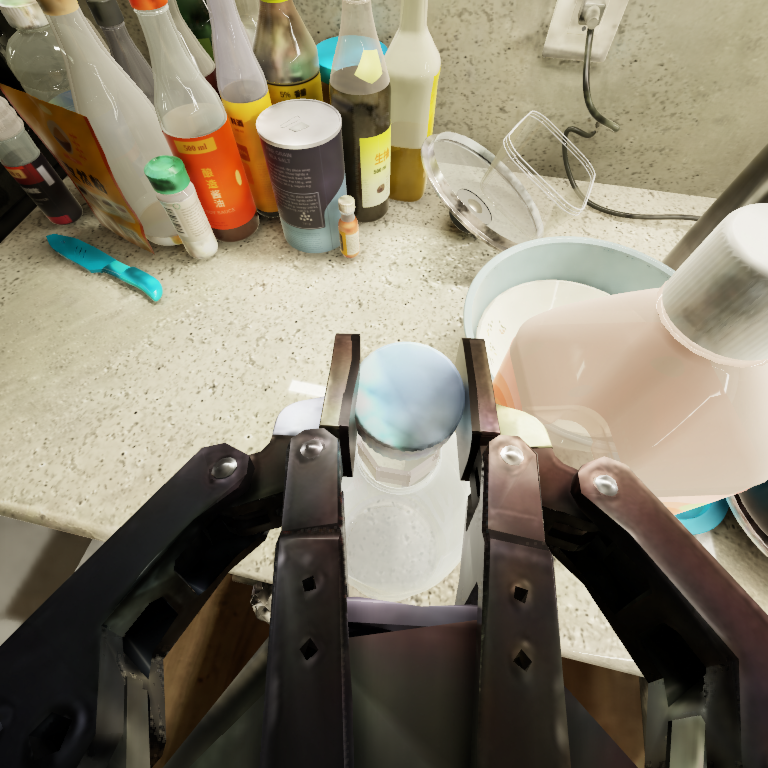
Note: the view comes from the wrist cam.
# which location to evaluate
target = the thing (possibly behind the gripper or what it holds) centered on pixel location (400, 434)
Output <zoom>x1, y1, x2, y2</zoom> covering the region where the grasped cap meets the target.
<zoom>320, 320, 490, 490</zoom>
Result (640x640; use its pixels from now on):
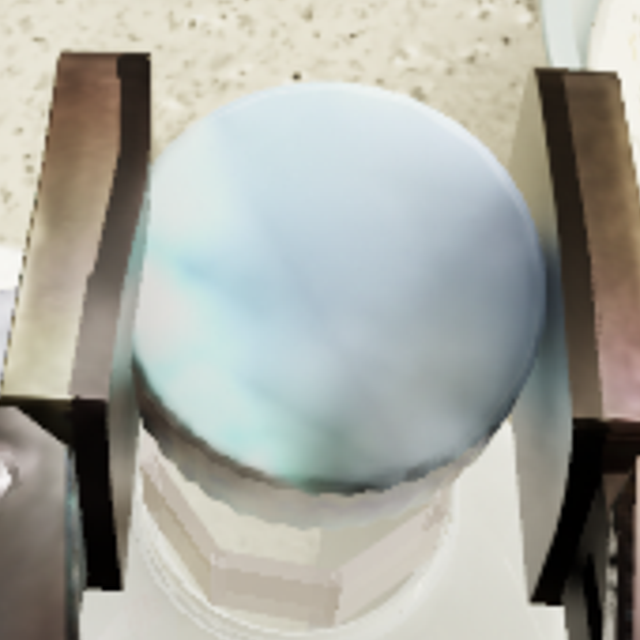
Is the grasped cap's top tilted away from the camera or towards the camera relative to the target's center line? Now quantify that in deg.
9.3 deg towards
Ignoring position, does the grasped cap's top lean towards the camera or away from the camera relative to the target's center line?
towards
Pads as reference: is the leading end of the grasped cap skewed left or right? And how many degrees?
0.1 deg left
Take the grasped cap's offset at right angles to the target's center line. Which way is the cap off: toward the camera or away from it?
Away from the camera, 6 mm.
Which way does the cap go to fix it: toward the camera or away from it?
Toward the camera, 6 mm.
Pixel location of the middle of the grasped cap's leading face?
(318, 332)
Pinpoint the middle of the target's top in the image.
(302, 429)
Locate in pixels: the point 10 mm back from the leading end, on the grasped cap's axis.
(325, 293)
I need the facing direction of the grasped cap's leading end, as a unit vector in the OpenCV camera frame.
[-0.01, 0.35, 0.94]
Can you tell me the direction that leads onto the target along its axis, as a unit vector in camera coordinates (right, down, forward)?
[-0.01, 0.50, 0.87]
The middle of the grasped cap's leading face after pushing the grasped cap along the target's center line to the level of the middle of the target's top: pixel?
(315, 360)
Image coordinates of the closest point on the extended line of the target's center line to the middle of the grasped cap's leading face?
(304, 403)
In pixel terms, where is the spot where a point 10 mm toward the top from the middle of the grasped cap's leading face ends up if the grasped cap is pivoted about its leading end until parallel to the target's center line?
(325, 273)
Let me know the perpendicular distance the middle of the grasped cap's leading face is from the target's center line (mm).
6
